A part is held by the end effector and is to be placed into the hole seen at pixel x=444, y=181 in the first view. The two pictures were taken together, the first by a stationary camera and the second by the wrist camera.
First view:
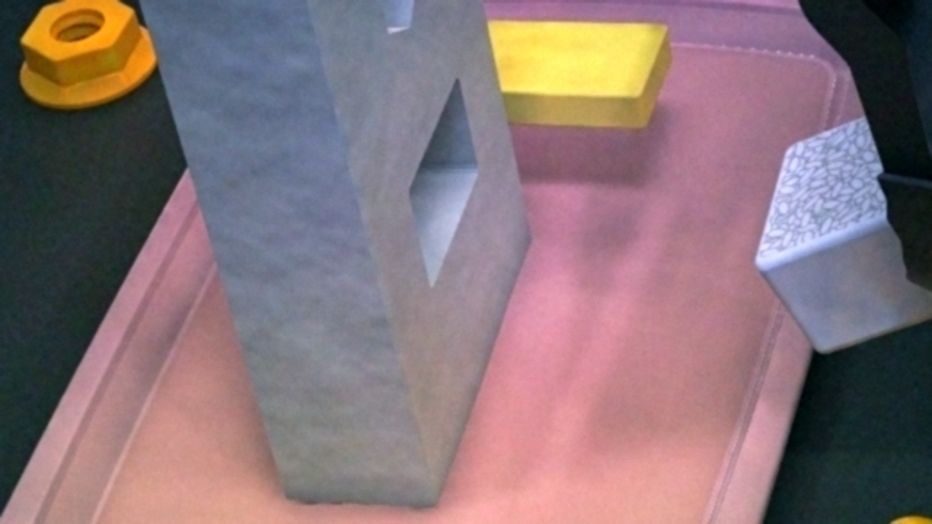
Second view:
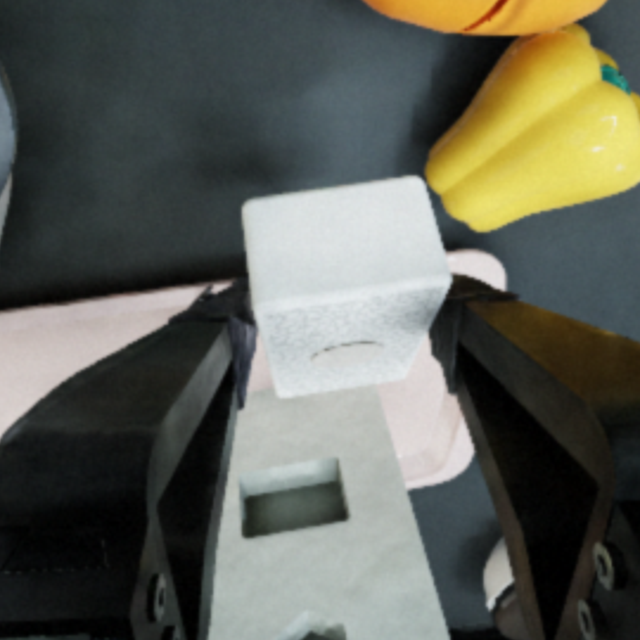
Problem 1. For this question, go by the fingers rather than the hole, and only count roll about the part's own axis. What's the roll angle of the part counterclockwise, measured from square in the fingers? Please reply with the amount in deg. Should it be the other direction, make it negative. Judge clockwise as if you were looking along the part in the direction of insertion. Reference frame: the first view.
+6.4
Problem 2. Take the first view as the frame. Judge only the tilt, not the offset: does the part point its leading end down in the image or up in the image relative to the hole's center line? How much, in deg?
20.0° down
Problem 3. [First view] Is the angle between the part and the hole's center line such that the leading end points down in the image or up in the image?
Down
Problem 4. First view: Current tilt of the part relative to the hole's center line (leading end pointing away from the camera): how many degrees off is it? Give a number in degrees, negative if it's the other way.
+15.4
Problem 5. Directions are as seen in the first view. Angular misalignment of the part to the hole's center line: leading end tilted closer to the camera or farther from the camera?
Farther
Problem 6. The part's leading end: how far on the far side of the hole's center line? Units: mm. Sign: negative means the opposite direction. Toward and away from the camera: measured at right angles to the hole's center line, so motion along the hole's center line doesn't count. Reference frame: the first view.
-15
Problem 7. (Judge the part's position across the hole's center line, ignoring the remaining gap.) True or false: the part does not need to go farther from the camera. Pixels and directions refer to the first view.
False
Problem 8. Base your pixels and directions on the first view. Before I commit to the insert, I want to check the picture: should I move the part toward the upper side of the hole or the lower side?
Move it toward the upper side in the picture.
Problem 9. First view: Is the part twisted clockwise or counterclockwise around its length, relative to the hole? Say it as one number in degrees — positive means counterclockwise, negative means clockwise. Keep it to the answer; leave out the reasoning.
-1.0
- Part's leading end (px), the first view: (798, 252)
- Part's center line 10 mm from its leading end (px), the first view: (846, 234)
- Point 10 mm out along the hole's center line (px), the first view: (494, 182)
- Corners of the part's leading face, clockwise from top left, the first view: (780, 148), (844, 238), (816, 360), (749, 266)
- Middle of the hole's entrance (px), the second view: (292, 496)
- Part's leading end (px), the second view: (335, 349)
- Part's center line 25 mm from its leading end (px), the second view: (337, 320)
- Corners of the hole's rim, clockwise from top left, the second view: (238, 473), (337, 456), (350, 520), (241, 539)
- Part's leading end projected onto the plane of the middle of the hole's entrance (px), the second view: (344, 487)
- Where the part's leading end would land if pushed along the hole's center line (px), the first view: (419, 242)
